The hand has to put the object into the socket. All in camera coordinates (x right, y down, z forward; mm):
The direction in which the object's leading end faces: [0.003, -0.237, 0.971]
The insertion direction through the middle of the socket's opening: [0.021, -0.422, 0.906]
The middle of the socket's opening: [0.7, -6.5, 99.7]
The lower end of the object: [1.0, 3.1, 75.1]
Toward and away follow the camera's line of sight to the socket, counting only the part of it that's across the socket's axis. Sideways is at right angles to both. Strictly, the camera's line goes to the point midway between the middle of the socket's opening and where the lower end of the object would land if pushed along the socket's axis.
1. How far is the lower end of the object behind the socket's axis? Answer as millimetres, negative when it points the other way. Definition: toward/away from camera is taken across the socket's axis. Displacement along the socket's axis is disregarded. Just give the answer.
-1.7
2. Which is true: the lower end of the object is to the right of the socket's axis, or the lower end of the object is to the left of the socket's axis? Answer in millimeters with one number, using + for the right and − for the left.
0.8
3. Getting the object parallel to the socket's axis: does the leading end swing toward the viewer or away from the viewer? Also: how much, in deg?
toward, 11 degrees
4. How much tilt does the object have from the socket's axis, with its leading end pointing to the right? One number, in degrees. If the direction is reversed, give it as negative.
-1
